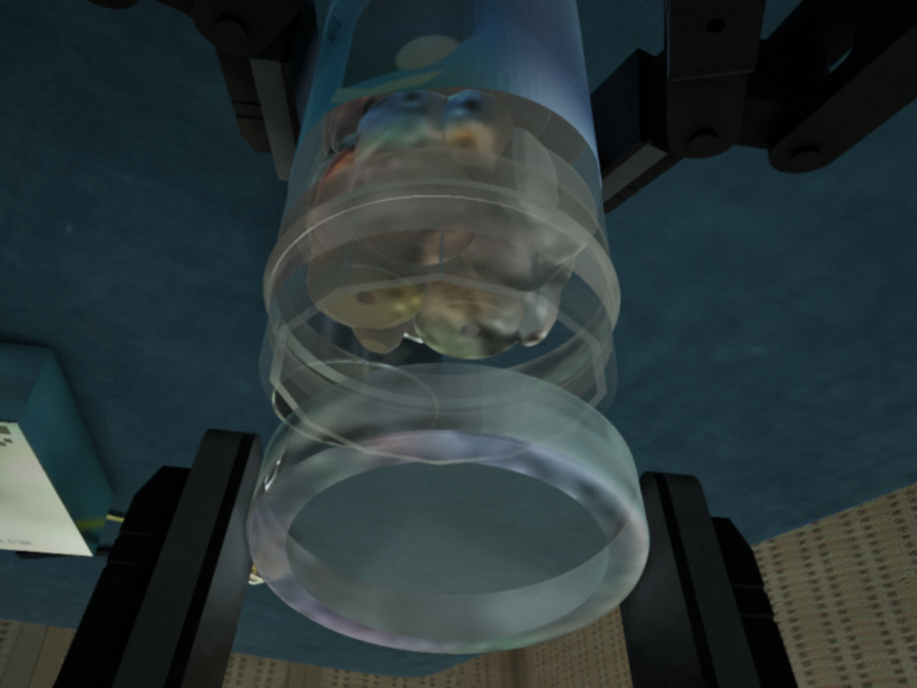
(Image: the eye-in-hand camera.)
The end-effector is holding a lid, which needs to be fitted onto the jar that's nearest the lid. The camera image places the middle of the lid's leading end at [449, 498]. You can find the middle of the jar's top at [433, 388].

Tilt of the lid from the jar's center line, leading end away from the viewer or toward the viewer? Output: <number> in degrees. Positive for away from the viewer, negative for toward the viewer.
+12
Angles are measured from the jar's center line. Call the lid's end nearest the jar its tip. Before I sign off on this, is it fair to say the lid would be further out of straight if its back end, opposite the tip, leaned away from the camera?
No
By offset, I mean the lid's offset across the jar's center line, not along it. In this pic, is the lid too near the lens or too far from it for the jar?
Too far
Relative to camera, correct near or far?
Near
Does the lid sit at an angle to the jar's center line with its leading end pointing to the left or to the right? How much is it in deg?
Right, 1°
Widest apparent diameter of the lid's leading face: 375 px
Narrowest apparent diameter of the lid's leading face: 231 px
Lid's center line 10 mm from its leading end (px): [446, 557]
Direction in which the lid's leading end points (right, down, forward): [0.02, -0.66, 0.75]
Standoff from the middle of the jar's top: 12 mm
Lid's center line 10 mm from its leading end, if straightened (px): [447, 564]
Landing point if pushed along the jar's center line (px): [450, 429]
